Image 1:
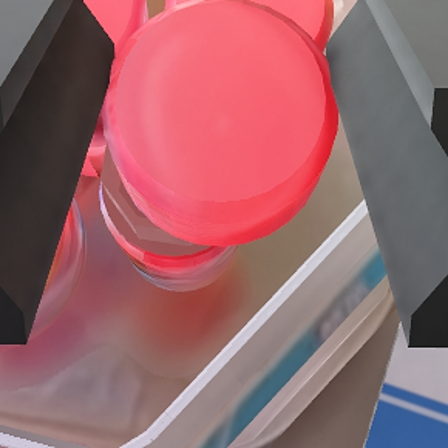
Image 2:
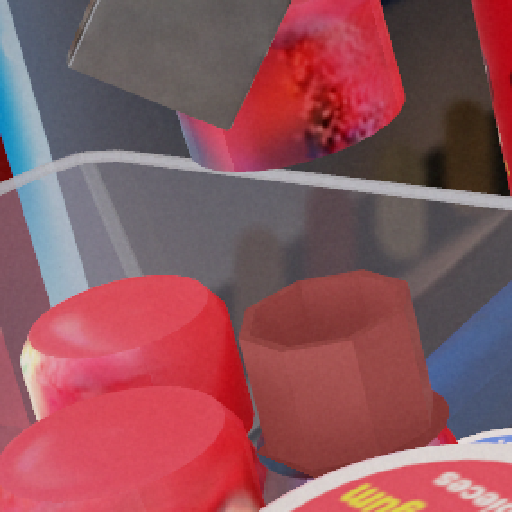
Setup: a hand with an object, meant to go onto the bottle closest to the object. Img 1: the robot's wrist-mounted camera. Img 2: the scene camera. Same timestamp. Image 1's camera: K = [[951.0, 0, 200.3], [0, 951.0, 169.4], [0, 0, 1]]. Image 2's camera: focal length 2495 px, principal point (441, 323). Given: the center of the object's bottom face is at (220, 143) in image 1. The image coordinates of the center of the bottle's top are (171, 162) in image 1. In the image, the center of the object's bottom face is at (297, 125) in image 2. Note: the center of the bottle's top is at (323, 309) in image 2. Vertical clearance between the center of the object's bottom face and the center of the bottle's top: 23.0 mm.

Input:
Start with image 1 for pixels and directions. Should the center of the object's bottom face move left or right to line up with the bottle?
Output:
left
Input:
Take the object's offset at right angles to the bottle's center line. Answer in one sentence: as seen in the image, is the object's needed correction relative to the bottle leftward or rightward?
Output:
Its needed correction is leftward.
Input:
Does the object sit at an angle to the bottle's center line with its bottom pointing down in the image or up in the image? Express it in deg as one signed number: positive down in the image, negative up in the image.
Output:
3
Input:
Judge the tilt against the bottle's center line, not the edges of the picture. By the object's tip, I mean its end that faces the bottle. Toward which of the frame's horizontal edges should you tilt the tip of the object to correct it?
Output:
Toward the top edge
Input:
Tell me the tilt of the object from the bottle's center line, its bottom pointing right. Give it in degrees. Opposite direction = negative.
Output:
1
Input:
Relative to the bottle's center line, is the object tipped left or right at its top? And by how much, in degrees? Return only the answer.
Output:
left, 1°
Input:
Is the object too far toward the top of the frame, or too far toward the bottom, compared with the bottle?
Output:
Too far toward the bottom
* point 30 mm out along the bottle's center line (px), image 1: (164, 115)
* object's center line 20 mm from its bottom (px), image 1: (220, 97)
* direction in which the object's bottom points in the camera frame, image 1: [0.02, 0.24, 0.97]
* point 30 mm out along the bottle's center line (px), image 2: (272, 97)
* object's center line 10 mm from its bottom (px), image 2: (277, 55)
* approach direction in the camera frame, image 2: [0.20, 0.89, 0.41]
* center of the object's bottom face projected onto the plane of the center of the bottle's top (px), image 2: (335, 284)
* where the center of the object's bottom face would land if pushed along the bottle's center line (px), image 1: (217, 175)
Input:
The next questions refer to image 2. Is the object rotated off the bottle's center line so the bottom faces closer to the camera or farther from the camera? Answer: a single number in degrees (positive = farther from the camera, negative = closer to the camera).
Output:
1
